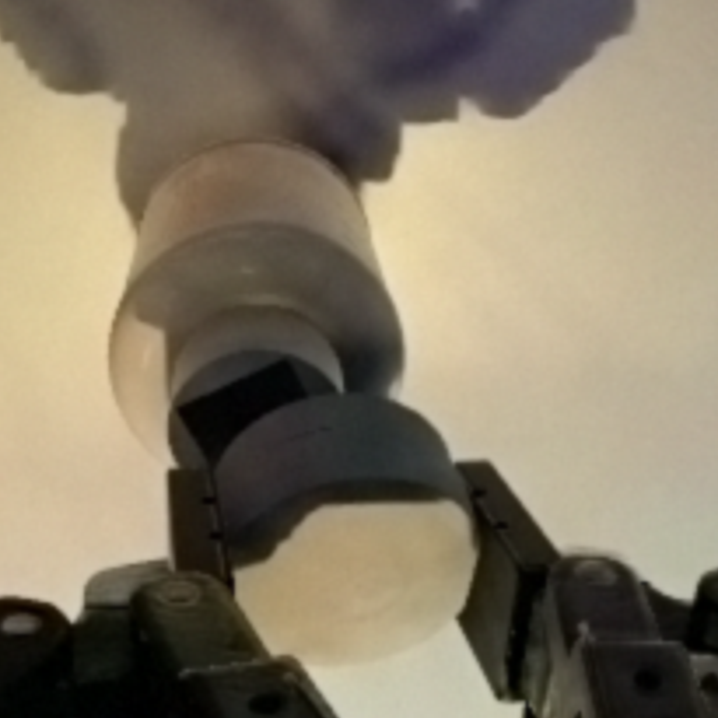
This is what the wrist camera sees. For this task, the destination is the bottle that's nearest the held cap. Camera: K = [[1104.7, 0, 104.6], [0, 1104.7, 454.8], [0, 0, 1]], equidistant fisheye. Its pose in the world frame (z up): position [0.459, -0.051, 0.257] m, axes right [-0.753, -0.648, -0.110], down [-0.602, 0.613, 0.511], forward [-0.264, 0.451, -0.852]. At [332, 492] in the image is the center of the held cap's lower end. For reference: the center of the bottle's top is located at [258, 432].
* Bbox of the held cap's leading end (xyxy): [209, 393, 451, 577]
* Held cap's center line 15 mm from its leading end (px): [346, 561]
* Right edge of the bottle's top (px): [350, 425]
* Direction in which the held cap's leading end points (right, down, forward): [0.01, -0.64, 0.77]
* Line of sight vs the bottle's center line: 30 degrees
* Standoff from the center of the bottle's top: 19.0 mm
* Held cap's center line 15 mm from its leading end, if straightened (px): [338, 548]
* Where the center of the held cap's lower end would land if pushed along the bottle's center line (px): [325, 431]

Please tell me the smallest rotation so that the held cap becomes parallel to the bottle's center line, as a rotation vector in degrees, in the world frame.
[3, 10, 0]

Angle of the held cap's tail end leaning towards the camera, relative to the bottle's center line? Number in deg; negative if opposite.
-10

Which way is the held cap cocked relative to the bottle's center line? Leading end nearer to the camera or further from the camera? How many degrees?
Nearer, 10 degrees

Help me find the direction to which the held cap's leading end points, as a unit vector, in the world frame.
[0.18, -0.06, -0.98]

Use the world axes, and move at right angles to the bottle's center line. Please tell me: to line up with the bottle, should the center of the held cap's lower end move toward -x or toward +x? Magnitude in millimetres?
+x, 7.9 mm
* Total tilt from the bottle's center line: 11 degrees
